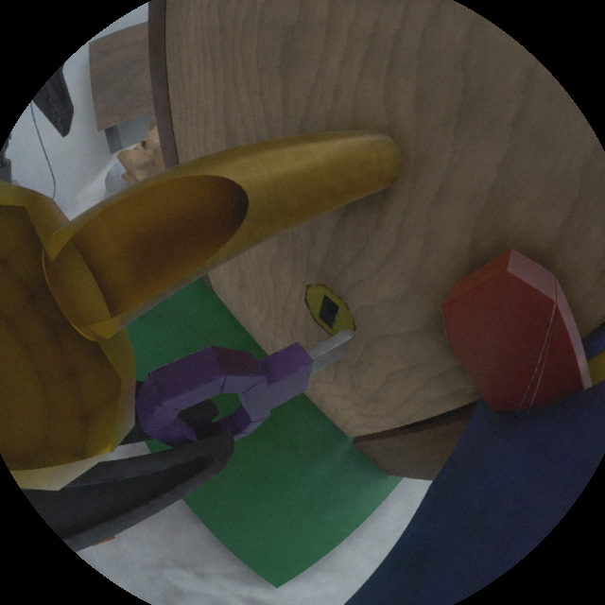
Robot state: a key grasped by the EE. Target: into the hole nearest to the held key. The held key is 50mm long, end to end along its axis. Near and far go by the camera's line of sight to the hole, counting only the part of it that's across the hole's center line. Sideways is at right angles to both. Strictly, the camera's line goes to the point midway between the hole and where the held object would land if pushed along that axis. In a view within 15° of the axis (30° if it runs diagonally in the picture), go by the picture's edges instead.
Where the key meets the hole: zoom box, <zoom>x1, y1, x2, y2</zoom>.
<zoom>220, 290, 460, 530</zoom>
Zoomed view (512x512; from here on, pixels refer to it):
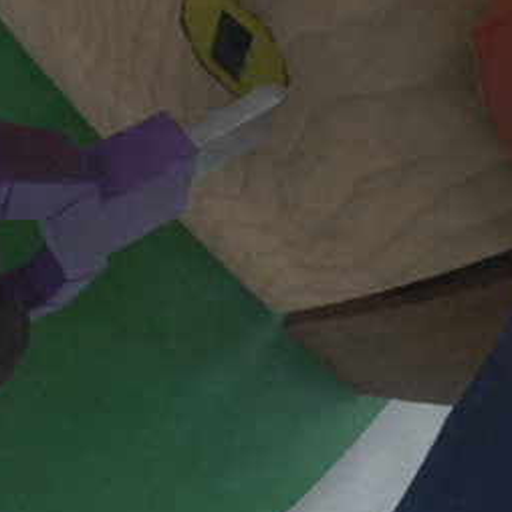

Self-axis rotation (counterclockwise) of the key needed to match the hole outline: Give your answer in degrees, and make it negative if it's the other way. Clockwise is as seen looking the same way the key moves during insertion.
-10

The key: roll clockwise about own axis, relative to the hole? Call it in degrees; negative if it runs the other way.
-10

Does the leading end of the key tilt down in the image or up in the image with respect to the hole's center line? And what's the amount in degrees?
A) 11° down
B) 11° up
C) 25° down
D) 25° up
A

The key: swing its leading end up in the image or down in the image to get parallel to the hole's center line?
up

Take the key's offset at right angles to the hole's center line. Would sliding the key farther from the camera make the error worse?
No

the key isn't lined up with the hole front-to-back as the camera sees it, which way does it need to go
back, away from the camera
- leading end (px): [278, 105]
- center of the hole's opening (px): [230, 47]
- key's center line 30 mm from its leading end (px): [54, 227]
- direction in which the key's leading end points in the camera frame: [0.82, -0.34, 0.46]
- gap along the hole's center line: 3.0 mm
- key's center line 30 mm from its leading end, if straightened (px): [86, 275]
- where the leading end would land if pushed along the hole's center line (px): [293, 90]
